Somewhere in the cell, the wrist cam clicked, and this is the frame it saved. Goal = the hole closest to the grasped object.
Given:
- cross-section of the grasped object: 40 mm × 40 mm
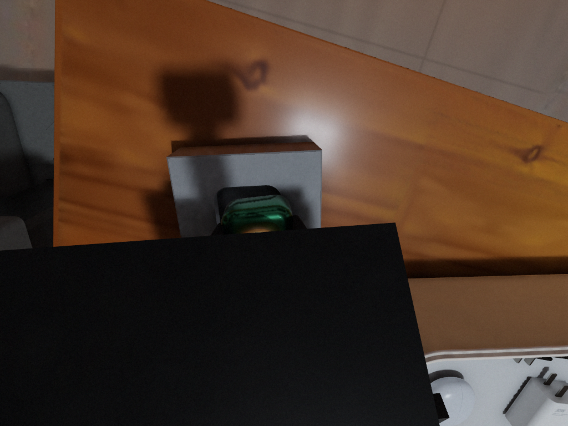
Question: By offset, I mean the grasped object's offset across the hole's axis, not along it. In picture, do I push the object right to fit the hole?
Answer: No
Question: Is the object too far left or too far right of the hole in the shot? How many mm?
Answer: Right, 7.0 mm
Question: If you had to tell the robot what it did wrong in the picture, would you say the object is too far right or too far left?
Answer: I'd say it's too far right.
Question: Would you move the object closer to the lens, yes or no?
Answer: Yes
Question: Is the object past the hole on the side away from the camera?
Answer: Yes
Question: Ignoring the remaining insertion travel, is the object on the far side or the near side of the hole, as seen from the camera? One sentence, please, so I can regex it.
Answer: It is on the far side.
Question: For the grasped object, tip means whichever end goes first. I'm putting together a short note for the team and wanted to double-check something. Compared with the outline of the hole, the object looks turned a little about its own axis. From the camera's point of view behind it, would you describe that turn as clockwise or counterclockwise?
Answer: Counterclockwise
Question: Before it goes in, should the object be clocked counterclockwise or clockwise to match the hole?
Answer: clockwise
